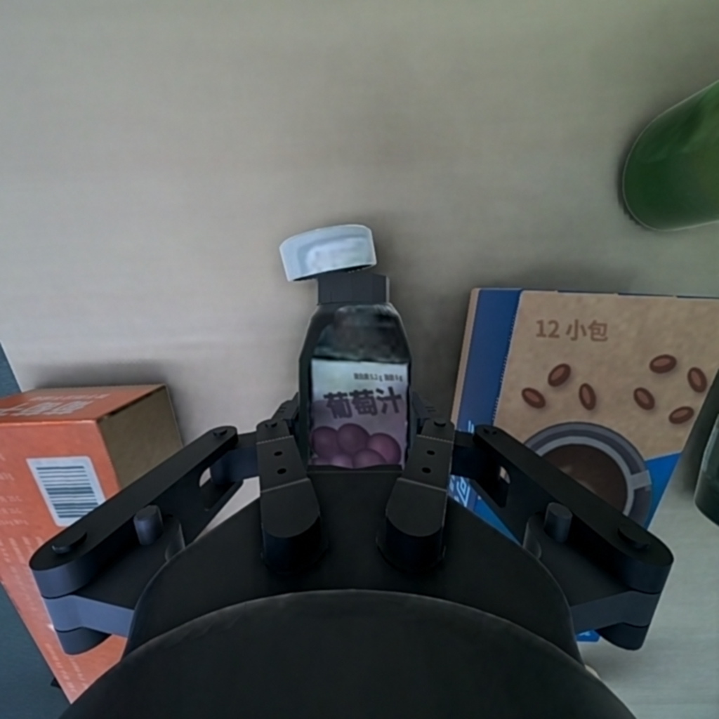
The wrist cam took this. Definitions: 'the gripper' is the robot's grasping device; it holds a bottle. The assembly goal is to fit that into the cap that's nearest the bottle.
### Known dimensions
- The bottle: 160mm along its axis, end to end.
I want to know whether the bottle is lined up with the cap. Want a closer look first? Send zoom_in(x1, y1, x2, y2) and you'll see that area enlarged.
zoom_in(210, 230, 530, 550)
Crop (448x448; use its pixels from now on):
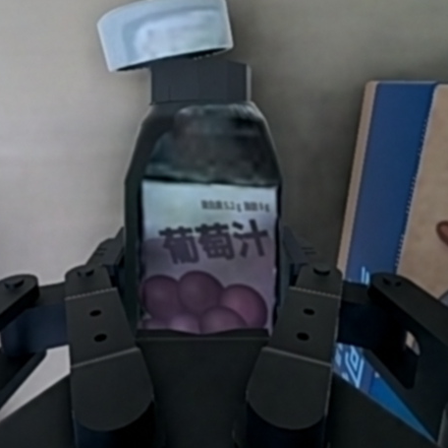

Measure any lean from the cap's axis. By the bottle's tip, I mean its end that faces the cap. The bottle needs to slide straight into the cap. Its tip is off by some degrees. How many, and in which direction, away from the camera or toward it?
8 degrees, away from the camera.

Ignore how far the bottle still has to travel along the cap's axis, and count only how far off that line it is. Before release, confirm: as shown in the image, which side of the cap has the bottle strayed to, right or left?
Right

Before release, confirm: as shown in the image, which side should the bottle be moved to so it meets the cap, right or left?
Left

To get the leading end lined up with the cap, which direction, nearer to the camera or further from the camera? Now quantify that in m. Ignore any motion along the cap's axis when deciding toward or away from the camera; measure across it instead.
Unclear from this view: somewhere between 0.0200 m nearer and 0.0010 m nearer. I'd look again from closer, or from another side.

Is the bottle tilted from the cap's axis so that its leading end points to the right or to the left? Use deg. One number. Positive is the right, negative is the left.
10

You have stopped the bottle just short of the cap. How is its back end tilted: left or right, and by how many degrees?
Left, 10°

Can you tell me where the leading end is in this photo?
(199, 68)

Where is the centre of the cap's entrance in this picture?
(171, 59)

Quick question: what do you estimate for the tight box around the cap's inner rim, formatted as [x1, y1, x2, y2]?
[115, 48, 226, 70]

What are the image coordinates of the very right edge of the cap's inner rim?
(227, 49)

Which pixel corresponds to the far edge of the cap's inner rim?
(174, 62)

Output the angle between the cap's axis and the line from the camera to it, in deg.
86

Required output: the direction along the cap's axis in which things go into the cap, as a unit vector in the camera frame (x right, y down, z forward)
[-0.18, -0.95, -0.26]

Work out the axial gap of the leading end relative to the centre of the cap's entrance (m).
0.0045

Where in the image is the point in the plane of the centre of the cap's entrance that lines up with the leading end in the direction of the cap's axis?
(197, 55)
